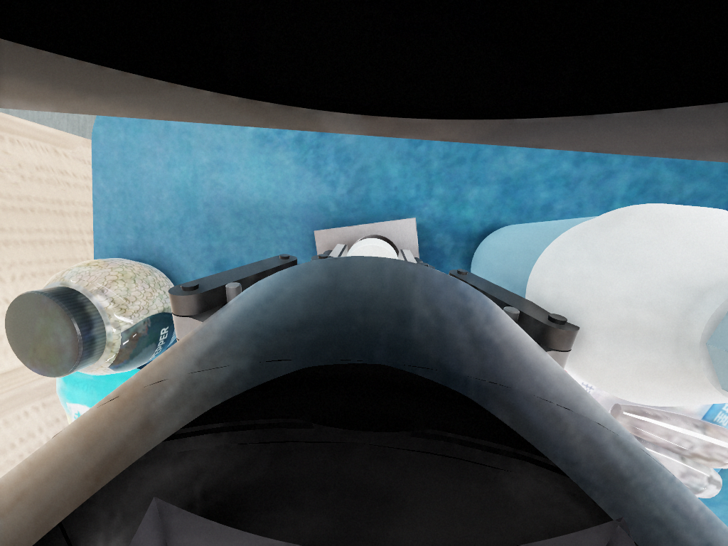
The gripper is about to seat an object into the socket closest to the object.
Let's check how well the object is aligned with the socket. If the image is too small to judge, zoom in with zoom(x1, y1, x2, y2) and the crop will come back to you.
zoom(310, 210, 420, 320)
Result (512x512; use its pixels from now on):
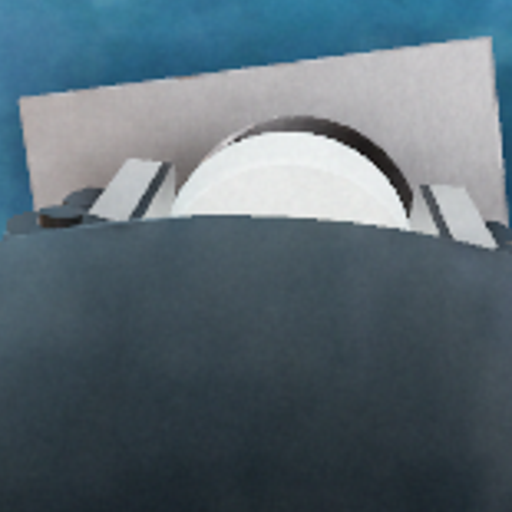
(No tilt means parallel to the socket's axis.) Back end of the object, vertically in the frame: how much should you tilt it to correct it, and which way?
10°, up
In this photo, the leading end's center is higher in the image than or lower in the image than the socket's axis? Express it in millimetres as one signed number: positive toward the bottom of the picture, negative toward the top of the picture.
0.5
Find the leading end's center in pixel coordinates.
(287, 254)
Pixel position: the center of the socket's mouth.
(296, 241)
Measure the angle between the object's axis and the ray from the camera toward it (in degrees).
17°
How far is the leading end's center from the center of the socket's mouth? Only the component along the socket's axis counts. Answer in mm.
Can't tell exactly from nearly end-on: about 4 to 24 mm. A look from the side would settle it.
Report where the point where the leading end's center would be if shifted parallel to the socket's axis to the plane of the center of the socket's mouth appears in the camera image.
(296, 244)
